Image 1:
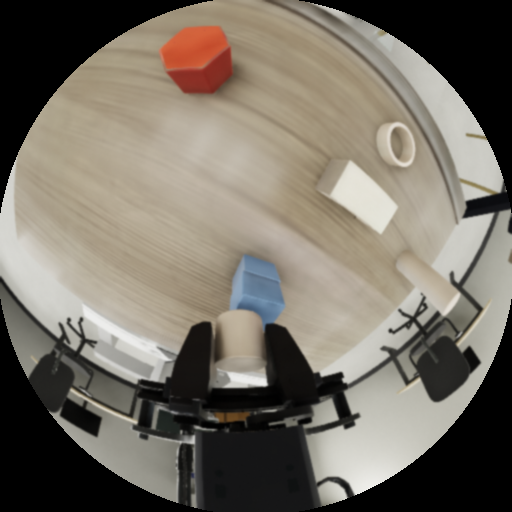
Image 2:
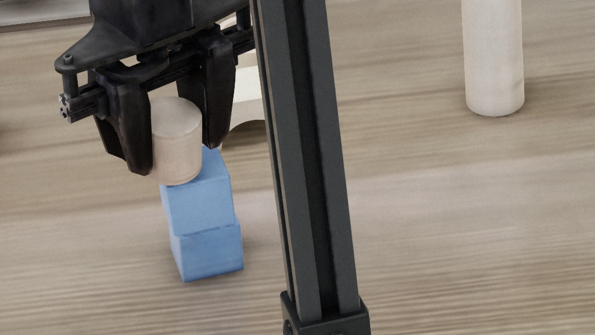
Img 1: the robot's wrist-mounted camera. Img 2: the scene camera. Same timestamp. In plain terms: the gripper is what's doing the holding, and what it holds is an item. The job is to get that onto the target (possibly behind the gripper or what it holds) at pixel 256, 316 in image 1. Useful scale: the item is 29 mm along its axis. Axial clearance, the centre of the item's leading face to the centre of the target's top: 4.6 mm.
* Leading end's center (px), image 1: (238, 321)
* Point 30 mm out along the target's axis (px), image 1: (260, 356)
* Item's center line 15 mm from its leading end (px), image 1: (239, 343)
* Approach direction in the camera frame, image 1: [-0.07, -0.48, 0.87]
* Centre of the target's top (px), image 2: (191, 164)
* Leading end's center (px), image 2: (170, 165)
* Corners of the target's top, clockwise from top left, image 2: (153, 154), (215, 141), (230, 174), (166, 188)
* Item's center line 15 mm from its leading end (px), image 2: (169, 140)
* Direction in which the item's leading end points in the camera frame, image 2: [-0.03, 0.76, 0.65]
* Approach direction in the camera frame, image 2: [0.07, 0.82, 0.57]
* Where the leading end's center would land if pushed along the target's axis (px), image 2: (171, 174)
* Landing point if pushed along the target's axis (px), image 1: (238, 316)
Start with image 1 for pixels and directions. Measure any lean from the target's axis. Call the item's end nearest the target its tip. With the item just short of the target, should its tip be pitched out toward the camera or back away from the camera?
Back away from the camera
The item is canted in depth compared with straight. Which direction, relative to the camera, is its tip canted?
Toward the camera
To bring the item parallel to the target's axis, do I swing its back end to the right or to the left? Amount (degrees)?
1° left
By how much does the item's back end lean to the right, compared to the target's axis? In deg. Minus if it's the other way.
1
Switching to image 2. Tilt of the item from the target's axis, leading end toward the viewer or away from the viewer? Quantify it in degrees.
6° away
